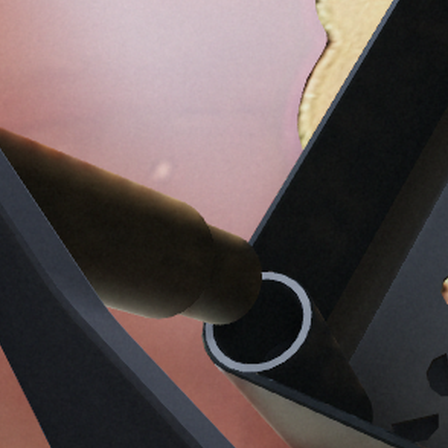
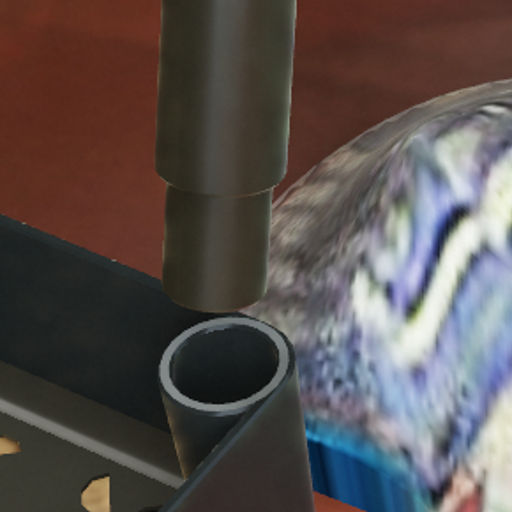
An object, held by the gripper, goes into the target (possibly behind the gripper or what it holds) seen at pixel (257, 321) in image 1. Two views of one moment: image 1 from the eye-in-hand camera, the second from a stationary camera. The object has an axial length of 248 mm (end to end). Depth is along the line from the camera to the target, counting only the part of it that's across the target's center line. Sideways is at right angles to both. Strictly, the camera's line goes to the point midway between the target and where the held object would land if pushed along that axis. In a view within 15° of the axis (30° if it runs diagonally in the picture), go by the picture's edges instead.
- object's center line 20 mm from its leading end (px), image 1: [151, 254]
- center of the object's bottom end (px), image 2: [213, 290]
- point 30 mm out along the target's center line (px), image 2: [191, 198]
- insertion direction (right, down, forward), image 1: [0.47, 0.62, 0.63]
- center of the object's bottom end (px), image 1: [222, 279]
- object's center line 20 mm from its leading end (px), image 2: [221, 149]
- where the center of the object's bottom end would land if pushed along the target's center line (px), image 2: [228, 362]
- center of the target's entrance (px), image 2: [224, 363]

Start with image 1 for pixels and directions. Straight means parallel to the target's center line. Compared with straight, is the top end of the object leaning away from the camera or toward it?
Toward

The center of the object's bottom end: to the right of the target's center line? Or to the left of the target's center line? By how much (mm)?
1 mm left
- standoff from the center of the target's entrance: 13 mm

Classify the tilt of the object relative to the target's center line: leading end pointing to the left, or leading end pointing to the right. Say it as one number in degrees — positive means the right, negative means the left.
17
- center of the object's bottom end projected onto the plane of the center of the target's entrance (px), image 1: [254, 322]
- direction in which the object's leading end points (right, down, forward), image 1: [0.61, 0.30, 0.73]
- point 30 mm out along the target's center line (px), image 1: [182, 217]

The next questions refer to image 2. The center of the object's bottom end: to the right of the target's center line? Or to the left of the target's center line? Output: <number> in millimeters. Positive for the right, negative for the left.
1
